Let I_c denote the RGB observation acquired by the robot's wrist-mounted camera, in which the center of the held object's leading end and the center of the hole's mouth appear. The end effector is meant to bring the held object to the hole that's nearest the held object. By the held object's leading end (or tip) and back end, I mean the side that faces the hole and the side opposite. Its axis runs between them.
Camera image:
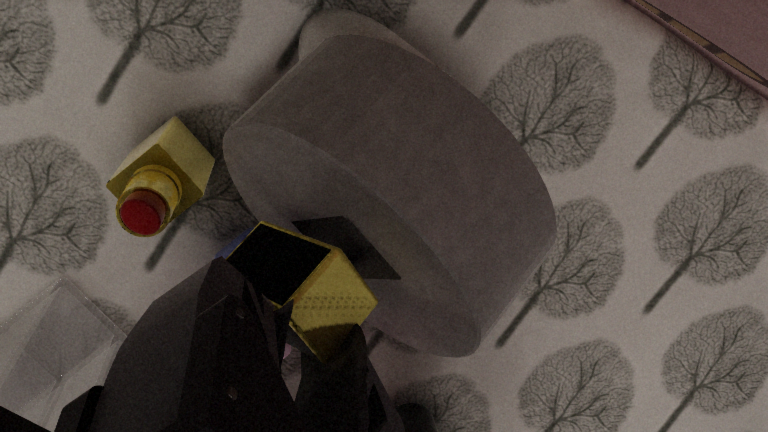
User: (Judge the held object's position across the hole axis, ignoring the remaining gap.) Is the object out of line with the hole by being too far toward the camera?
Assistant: Yes

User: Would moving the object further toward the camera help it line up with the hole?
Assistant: No

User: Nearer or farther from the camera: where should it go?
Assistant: farther

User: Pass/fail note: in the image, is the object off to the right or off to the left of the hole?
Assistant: Off to the left

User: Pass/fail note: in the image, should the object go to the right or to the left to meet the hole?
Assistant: To the right
